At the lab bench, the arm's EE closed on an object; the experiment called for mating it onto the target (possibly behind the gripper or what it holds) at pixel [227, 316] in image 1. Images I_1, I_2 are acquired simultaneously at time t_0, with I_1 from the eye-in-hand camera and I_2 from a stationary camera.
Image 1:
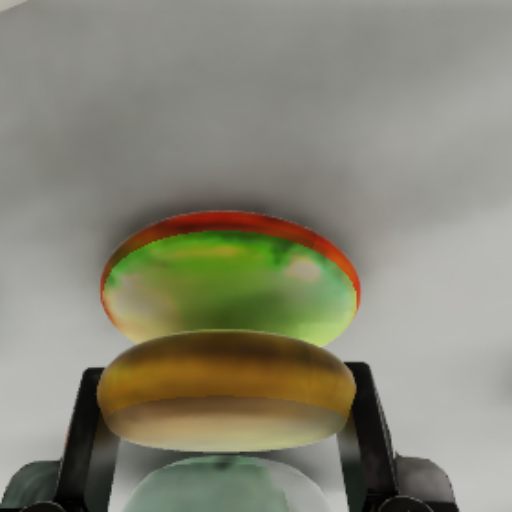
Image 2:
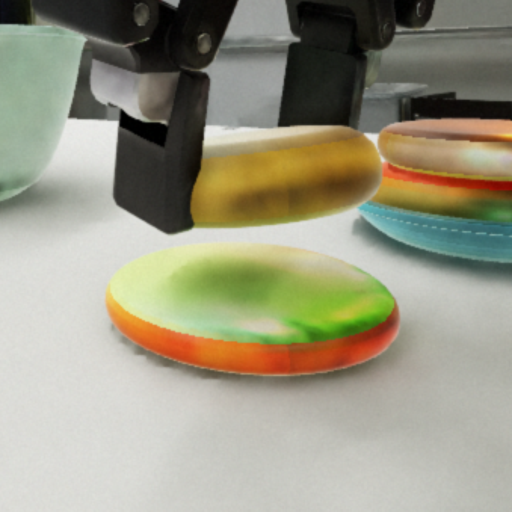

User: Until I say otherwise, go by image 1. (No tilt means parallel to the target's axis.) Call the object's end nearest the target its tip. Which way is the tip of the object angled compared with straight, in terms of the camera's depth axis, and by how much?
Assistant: Toward the camera, 8°

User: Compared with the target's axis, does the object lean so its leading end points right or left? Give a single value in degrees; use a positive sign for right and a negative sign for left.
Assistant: -1

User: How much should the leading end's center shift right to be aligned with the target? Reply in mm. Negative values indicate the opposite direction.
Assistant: -1.1

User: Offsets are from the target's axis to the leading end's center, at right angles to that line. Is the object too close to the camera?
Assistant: Yes.

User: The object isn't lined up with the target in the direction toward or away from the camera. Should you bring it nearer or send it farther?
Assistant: Farther
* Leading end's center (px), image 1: (229, 364)
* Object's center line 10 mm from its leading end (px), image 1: (228, 401)
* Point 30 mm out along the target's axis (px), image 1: (223, 412)
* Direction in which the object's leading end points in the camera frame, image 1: [0.01, -0.93, 0.36]
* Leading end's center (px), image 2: (254, 211)
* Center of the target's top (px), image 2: (244, 277)
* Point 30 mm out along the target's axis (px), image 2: (240, 163)
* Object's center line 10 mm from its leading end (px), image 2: (247, 172)
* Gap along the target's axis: 18.3 mm
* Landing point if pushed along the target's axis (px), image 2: (257, 283)
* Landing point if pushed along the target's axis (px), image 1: (231, 307)

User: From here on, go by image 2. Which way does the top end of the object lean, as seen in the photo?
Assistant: Left

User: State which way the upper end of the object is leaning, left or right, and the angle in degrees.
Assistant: Left, 7 degrees
